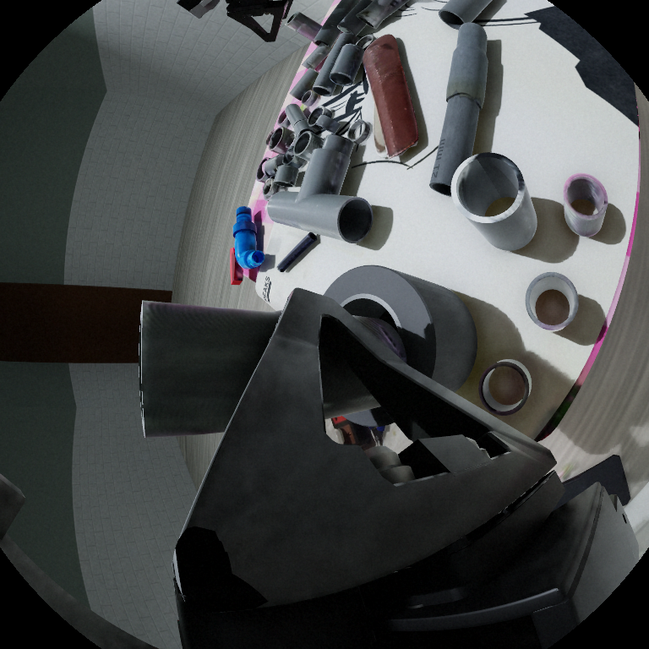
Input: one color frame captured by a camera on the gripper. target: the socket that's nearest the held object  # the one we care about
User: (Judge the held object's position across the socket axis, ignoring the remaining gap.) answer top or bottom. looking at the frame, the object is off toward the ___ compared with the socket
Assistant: bottom

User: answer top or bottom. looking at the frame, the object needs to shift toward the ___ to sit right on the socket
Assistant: top

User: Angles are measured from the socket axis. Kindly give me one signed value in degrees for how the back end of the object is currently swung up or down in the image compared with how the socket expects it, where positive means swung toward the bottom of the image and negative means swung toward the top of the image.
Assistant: -2°

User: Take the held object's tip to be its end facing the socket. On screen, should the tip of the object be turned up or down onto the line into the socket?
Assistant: up

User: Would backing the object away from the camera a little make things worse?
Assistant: No
